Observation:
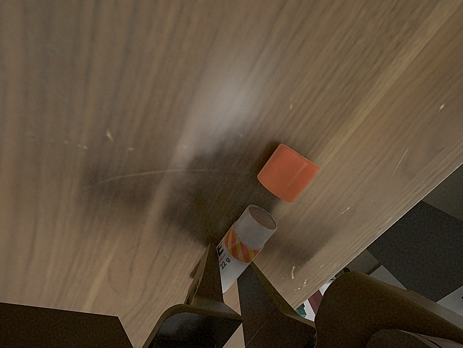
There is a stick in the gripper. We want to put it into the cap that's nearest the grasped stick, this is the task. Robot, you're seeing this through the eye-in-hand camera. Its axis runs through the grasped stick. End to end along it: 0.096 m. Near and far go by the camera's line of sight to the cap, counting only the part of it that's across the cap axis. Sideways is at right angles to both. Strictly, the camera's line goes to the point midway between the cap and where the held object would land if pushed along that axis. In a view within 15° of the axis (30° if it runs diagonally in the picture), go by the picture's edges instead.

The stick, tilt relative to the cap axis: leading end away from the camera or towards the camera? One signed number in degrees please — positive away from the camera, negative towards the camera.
-0.3
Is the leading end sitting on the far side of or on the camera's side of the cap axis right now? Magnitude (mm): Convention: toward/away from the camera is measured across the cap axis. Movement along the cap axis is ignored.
Hard to tell from this view: somewhere between 2.0 mm to the far side and 13.0 mm to the far side. A closer look or another angle would help.
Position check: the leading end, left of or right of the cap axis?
Right
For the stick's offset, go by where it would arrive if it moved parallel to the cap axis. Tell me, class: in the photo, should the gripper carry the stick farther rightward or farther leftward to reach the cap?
It should carry it farther leftward.
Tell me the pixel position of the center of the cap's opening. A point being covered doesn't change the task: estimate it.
[275, 188]
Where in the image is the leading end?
[262, 216]
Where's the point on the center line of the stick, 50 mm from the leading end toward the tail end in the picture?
[227, 261]
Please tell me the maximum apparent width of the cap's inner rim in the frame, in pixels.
41 px
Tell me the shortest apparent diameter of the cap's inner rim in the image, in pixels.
10 px
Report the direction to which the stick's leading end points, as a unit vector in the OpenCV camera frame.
[0.50, -0.80, -0.32]
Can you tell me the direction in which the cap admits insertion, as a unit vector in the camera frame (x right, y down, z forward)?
[0.51, -0.80, -0.32]
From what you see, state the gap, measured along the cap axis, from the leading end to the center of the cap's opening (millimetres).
23.1 mm
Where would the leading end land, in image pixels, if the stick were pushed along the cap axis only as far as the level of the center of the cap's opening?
[282, 191]
